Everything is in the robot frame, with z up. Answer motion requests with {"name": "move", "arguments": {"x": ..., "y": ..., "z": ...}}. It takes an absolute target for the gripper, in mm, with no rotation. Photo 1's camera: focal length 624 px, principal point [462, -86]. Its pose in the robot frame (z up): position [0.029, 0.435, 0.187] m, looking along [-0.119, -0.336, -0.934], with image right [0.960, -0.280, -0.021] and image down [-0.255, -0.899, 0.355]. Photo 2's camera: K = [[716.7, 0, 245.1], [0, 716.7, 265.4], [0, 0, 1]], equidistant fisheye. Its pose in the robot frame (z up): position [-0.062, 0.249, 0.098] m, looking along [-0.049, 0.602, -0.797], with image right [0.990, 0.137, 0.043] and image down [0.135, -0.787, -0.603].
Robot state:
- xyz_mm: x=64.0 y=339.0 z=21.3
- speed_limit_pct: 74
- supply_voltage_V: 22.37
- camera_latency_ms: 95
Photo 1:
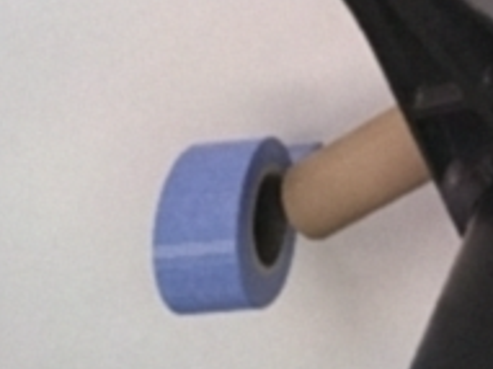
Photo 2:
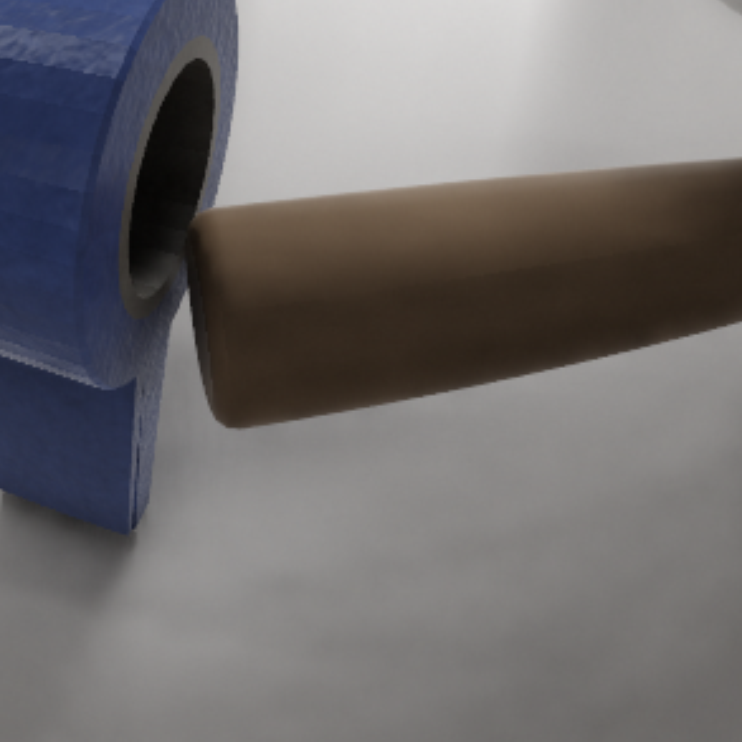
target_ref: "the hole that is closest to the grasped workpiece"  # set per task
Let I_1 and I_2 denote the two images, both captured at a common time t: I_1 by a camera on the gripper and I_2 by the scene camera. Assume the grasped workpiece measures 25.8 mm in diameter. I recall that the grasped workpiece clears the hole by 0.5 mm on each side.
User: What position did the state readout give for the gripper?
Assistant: x=64.0 y=339.0 z=21.3

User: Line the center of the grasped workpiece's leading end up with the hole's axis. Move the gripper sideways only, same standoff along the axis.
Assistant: {"name": "move", "arguments": {"x": 65.3, "y": 347.6, "z": 34.8}}

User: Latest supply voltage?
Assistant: 22.37 V
